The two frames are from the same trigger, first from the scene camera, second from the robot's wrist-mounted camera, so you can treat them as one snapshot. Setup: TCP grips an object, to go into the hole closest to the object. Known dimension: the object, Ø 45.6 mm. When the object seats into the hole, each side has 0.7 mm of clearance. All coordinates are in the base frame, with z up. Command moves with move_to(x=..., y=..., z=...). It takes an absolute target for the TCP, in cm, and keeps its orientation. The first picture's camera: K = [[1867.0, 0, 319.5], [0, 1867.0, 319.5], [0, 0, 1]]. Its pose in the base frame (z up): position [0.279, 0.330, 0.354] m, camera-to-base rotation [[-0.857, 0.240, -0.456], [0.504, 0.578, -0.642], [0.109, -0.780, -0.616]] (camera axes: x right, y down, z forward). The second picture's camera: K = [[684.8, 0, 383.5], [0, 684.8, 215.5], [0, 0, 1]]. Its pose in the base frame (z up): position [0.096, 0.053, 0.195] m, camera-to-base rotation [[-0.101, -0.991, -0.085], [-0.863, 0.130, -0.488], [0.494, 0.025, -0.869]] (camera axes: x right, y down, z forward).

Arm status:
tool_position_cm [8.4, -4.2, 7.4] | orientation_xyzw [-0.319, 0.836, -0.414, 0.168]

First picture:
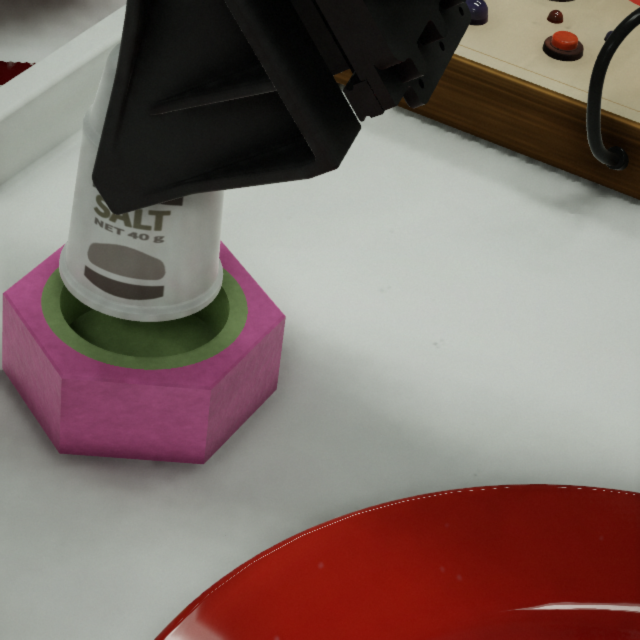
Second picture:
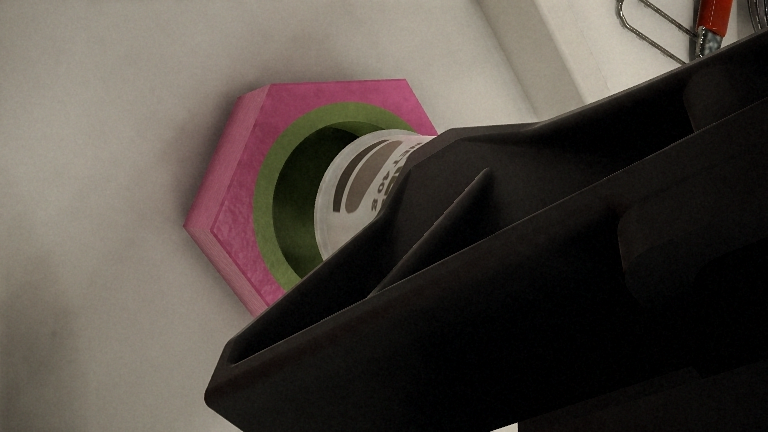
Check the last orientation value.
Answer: [-0.319, 0.836, -0.414, 0.168]
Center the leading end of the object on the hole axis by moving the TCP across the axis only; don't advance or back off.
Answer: move_to(x=8.7, y=-3.4, z=7.4)
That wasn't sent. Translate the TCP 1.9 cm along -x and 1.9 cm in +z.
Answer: move_to(x=6.5, y=-4.2, z=9.3)
